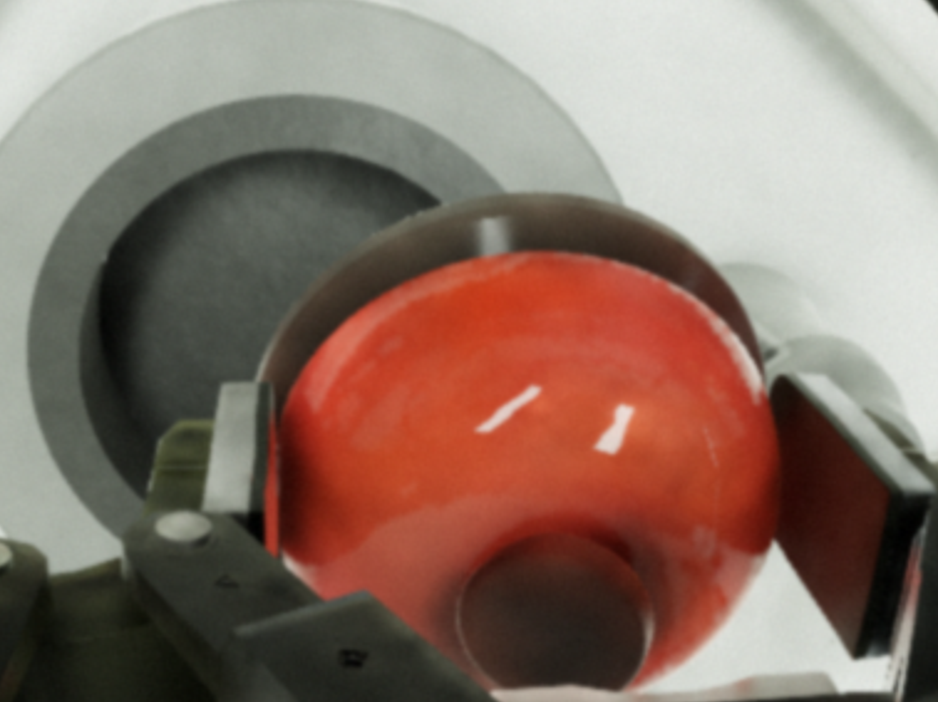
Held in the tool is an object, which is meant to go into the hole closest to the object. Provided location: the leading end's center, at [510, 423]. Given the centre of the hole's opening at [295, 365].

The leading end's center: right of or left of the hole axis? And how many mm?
right, 29.6 mm
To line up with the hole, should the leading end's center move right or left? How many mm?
left, 29.6 mm
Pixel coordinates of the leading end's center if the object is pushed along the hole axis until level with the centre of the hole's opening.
[464, 328]
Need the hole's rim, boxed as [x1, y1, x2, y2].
[78, 150, 510, 557]
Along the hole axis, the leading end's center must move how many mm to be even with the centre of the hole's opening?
43.4 mm
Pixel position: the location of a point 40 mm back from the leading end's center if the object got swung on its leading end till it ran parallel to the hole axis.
[574, 557]
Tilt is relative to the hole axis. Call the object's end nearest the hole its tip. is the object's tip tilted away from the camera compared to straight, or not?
no
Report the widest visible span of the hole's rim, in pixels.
432 px
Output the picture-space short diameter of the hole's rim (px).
406 px
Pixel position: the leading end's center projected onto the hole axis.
[302, 468]
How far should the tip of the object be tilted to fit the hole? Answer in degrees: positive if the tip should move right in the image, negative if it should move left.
-5°
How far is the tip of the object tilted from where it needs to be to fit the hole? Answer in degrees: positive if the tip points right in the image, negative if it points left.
+5°
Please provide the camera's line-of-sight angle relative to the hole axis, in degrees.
19°
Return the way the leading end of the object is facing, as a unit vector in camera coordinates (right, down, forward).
[0.02, -0.52, 0.86]
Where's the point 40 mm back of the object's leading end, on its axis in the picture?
[556, 631]
